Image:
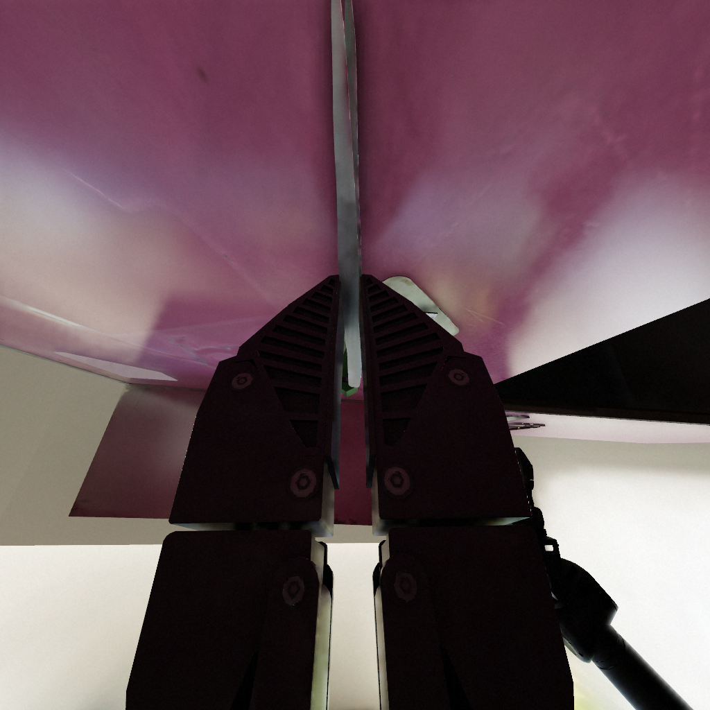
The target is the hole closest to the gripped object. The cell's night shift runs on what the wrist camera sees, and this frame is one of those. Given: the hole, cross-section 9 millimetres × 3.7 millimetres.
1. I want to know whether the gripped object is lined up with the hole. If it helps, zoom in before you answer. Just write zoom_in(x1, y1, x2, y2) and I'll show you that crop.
zoom_in(310, 320, 410, 420)
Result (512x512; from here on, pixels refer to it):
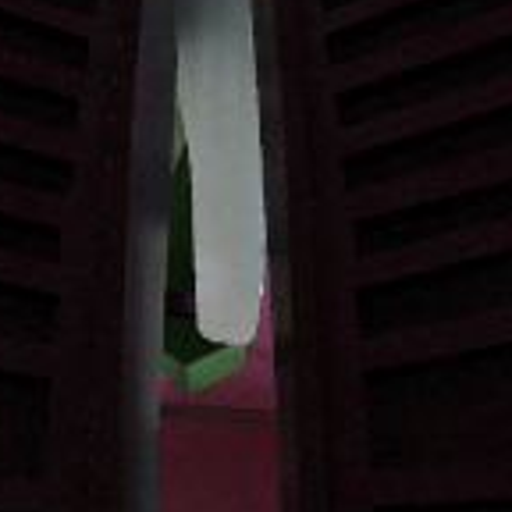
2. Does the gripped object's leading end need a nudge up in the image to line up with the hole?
Yes
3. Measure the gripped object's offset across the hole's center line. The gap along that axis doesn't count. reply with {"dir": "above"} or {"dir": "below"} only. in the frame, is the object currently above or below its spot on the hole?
{"dir": "below"}
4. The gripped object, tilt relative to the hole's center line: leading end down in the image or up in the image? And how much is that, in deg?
Down, 14.8 degrees
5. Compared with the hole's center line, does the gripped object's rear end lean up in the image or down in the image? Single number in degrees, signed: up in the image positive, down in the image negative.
14.8
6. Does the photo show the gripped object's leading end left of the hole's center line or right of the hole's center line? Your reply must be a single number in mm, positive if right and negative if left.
5.1
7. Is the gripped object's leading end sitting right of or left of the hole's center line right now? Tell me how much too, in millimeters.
Right, 5.1 mm
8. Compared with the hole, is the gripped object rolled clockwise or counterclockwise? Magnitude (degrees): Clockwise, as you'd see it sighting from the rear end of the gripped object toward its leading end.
Clockwise, 5.6 degrees
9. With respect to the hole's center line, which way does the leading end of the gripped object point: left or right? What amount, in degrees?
Right, 0.2 degrees
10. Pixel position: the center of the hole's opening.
(190, 304)
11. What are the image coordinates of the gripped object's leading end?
(227, 336)
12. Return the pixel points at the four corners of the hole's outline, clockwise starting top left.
(157, 289), (224, 292), (223, 318), (155, 316)
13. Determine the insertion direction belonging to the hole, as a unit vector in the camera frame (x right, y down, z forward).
[0.01, 0.37, 0.93]
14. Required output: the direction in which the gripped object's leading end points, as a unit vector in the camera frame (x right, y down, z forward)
[0.01, 0.60, 0.80]
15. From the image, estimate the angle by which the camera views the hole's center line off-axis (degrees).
16.1 degrees
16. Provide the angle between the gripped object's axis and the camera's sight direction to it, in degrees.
29.2 degrees
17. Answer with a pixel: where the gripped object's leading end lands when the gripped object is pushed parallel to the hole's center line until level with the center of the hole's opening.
(228, 354)
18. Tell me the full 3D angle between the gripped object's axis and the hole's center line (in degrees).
14.8 degrees
